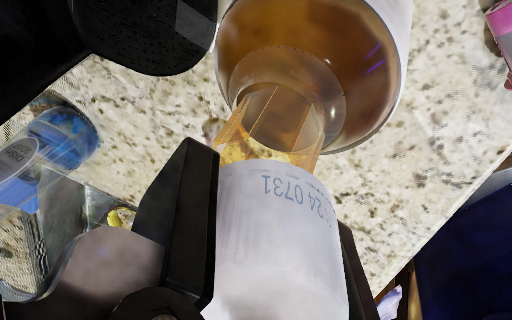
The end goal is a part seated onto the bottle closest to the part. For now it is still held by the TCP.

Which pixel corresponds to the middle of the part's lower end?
[262, 216]
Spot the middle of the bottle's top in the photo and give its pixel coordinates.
[253, 178]
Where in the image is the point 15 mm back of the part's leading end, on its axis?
[257, 275]
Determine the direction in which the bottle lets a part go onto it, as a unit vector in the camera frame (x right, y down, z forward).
[0.31, -0.58, 0.75]
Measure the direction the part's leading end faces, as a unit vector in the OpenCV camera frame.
[0.07, -0.60, 0.80]
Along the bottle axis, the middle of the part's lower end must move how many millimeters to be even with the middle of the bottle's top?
11 mm
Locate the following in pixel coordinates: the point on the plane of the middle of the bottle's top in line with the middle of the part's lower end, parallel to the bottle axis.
[276, 184]
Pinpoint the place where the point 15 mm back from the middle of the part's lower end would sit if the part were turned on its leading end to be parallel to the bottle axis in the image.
[237, 272]
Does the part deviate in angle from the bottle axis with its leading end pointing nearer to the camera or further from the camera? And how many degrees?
5° further
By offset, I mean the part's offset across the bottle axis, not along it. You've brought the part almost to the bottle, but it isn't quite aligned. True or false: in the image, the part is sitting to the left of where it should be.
False
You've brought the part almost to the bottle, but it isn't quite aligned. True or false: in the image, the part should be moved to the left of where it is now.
True
